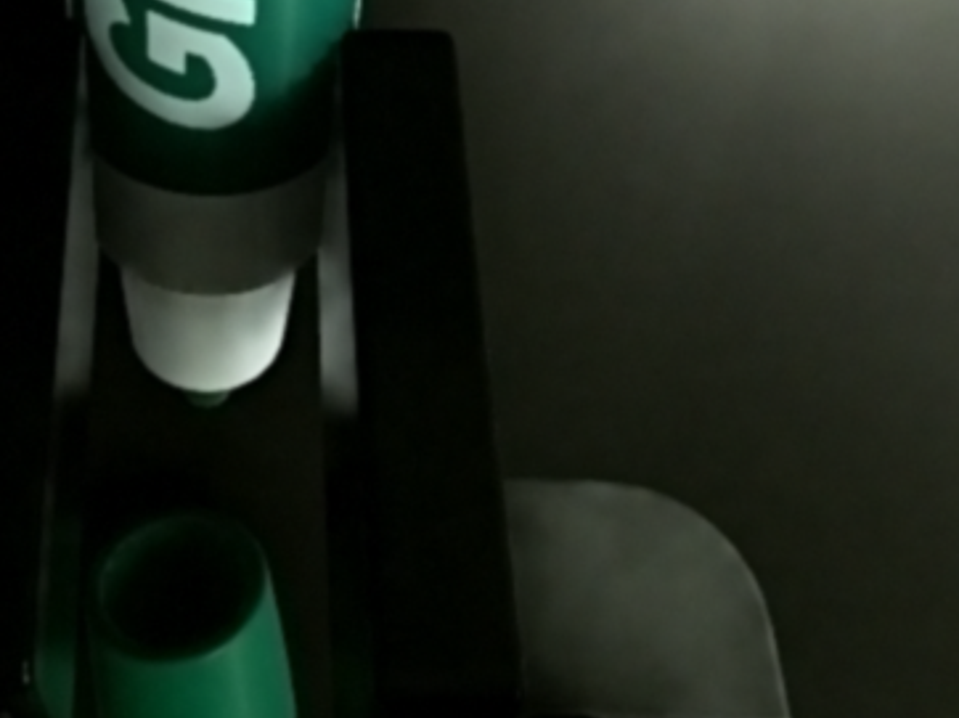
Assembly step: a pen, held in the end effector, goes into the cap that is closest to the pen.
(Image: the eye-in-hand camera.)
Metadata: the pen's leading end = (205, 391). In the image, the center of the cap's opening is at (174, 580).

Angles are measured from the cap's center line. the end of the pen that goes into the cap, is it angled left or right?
left
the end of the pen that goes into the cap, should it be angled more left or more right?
right
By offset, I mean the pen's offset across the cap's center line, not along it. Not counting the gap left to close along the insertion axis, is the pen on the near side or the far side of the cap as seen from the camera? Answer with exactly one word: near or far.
near
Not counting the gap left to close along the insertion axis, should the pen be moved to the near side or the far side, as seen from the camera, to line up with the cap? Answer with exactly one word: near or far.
far
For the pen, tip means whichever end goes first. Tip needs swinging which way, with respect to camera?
Toward the camera.
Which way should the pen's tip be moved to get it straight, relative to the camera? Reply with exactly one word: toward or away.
toward
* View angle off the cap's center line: 37°
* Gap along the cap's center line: 0.0251 m
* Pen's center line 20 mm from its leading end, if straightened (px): (162, 192)
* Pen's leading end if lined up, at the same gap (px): (122, 381)
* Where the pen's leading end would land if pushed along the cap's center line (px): (249, 593)
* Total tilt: 11°
